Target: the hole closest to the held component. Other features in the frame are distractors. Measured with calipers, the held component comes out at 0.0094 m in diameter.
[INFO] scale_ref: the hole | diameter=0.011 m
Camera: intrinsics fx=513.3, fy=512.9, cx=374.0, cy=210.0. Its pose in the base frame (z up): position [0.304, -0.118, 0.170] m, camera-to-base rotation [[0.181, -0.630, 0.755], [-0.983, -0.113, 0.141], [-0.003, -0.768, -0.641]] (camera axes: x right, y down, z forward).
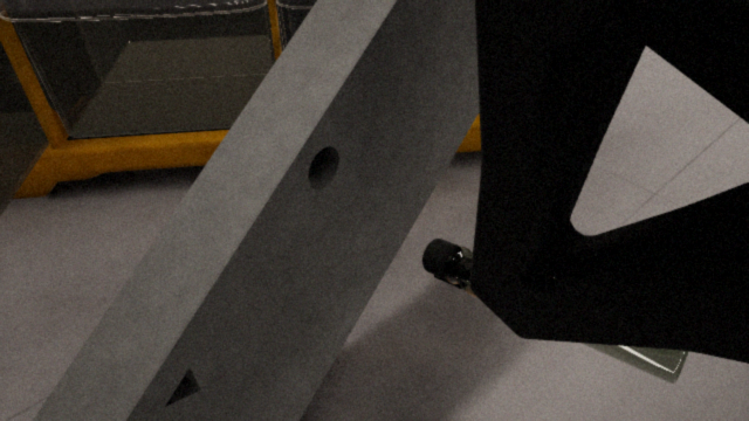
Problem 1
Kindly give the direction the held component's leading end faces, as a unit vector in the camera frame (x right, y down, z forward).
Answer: [-0.75, -0.29, 0.59]

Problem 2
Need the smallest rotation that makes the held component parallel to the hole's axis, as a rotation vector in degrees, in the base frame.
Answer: [8, -4, 3]

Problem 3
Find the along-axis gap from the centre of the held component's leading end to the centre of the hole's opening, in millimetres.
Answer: 31.9 mm

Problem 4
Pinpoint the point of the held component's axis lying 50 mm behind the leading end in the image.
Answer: (682, 357)

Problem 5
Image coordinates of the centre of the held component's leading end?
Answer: (431, 253)

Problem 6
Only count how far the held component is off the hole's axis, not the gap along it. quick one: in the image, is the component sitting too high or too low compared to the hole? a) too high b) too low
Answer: b

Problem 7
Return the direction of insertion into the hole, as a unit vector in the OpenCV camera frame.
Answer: [-0.80, -0.39, 0.47]

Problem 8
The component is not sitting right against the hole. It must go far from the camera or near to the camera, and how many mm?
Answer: Near to the camera, by 5.5 mm.

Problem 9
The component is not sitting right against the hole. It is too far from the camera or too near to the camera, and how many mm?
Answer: Too far from the camera, by 5.5 mm.

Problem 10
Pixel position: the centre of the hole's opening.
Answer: (324, 168)

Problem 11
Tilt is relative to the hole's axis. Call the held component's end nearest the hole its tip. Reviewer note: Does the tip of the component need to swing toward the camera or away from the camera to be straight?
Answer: The tip needs to swing 8.5° toward the camera.

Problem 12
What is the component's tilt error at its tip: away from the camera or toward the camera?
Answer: The tip is off by 8.5° away from the camera.

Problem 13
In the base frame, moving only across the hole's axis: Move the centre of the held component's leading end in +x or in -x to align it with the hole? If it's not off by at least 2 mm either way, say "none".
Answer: none

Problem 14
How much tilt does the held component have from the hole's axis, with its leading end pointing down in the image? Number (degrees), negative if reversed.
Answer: 4.1

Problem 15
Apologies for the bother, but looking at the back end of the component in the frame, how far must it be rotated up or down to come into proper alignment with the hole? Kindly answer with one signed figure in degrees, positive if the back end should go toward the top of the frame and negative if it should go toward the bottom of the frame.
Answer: -4.1°

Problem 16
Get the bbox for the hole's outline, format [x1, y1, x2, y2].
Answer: [308, 146, 338, 189]

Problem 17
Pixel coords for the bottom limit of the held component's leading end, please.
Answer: (424, 270)

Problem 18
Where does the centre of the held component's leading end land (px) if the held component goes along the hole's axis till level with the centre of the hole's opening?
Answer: (323, 199)
